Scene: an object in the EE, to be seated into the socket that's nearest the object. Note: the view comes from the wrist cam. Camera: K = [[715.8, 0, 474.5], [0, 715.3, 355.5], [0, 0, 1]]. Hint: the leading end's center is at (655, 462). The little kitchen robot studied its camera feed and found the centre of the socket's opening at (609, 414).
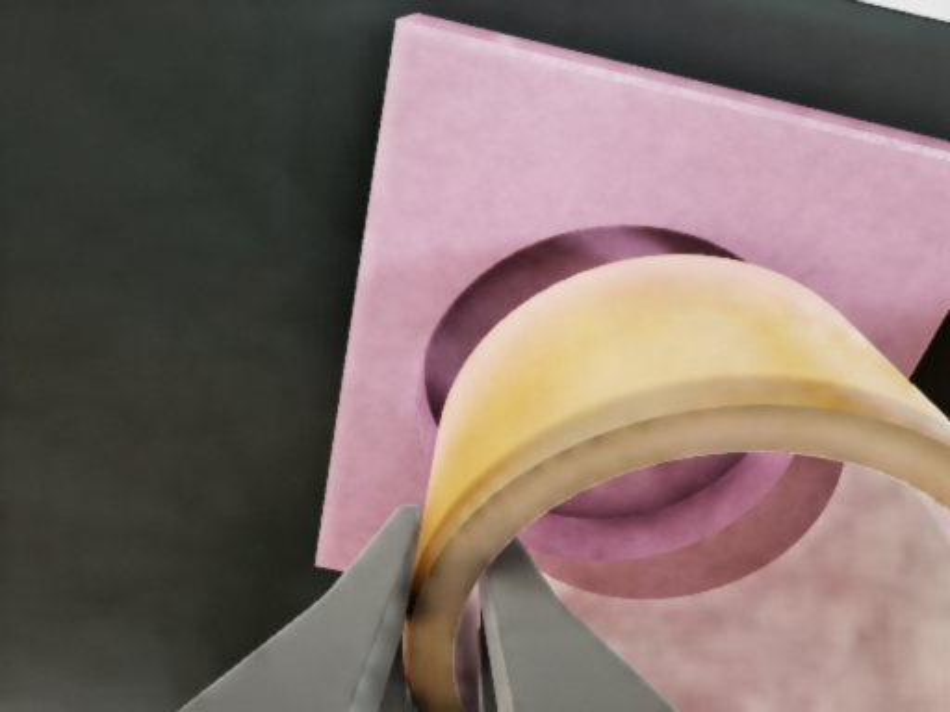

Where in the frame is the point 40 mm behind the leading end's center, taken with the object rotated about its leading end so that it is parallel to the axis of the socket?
(703, 631)
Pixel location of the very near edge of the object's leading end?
(608, 262)
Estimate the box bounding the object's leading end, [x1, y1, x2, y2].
[437, 253, 886, 621]
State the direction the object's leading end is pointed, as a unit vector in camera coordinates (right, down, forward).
[0.05, -0.45, 0.89]
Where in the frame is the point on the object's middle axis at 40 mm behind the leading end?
(704, 628)
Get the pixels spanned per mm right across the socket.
4.6
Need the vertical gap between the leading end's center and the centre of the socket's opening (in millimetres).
20.8 mm
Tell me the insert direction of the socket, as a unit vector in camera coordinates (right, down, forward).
[0.06, -0.46, 0.89]
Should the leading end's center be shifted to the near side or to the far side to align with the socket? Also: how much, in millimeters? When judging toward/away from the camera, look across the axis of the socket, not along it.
far side, 0.4 mm
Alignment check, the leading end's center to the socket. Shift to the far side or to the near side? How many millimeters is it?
far side, 0.4 mm
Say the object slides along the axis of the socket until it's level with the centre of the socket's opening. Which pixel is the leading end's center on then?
(639, 405)
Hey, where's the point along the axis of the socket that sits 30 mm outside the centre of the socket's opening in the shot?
(627, 502)
